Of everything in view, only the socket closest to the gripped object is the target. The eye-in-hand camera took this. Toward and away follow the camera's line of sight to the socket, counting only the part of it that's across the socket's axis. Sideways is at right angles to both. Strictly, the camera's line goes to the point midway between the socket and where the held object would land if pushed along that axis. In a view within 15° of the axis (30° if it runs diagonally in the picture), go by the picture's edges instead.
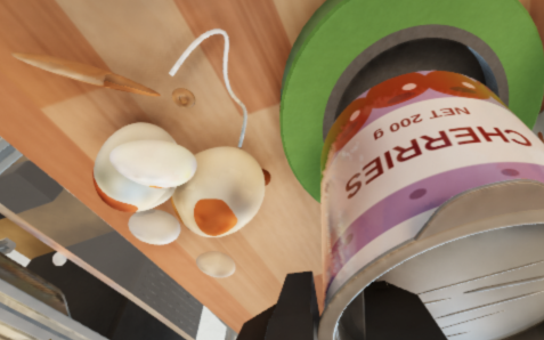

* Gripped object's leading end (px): (416, 166)
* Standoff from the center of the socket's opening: 23.9 mm
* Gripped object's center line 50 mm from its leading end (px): (472, 306)
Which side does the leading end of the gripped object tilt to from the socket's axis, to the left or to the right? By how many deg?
Right, 4.5°
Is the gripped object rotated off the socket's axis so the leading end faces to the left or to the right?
Right
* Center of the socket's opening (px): (418, 129)
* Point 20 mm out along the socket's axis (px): (436, 156)
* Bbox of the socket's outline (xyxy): [333, 37, 499, 195]
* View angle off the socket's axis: 34.1°
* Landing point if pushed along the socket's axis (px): (397, 131)
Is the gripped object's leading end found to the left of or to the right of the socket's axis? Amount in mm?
Left, 7.1 mm
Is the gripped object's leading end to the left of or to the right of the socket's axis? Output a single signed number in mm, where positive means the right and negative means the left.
-7.1
